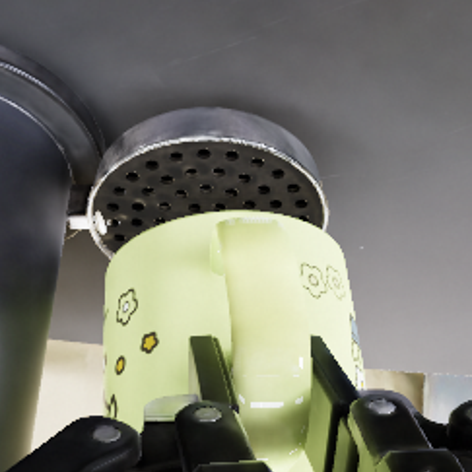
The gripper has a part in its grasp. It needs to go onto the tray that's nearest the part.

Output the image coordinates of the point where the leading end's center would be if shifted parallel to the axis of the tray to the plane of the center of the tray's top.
[225, 223]

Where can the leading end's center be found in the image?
[225, 276]

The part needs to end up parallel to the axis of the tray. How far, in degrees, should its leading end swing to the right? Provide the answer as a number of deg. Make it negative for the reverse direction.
4

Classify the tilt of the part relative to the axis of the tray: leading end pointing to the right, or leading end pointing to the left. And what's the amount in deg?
4° left

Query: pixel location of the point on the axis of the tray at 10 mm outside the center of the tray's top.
[196, 246]

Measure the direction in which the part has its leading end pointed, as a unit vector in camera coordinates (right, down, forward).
[0.00, -0.86, 0.51]

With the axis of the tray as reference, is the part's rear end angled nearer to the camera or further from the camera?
Further

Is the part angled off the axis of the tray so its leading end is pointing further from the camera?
No

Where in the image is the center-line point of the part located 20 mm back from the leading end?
[229, 328]
